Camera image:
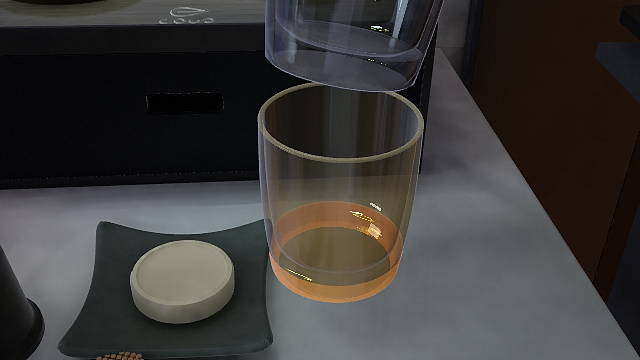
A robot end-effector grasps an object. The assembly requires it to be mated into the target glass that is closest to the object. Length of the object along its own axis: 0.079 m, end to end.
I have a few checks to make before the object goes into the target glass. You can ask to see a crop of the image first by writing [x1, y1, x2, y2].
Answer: [210, 0, 520, 310]
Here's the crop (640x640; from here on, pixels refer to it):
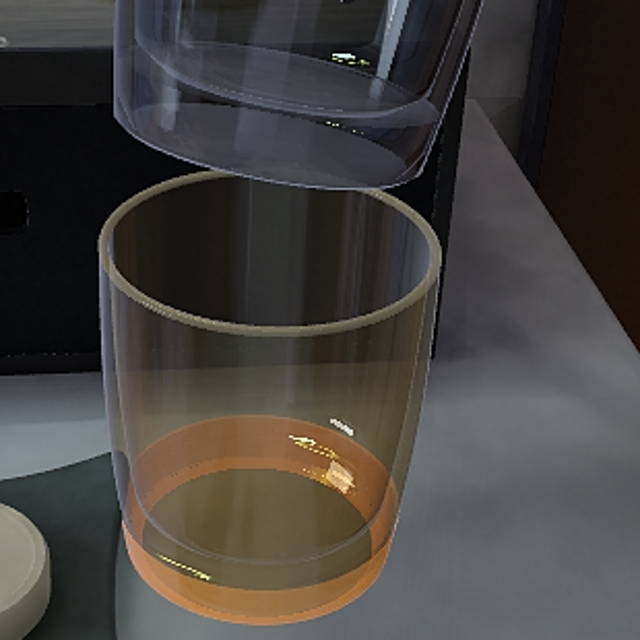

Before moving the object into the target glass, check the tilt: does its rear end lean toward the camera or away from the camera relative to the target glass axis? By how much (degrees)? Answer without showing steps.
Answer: 12 degrees away

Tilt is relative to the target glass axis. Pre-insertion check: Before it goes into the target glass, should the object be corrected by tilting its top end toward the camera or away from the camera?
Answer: Its top end should be tilted 12° toward the camera.

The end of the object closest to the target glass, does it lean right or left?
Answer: It leans left.

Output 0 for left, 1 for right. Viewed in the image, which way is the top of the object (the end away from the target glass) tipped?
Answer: 1

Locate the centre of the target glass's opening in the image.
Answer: (270, 240)

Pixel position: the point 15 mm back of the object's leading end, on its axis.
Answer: (281, 70)

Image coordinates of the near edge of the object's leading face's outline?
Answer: (270, 184)

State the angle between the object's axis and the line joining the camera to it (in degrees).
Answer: 77

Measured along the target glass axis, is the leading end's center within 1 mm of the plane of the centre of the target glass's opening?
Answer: no

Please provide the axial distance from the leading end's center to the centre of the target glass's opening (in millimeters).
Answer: 23

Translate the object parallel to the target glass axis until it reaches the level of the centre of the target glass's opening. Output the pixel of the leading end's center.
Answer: (263, 247)

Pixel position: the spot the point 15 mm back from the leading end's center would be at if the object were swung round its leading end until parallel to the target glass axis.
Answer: (270, 73)
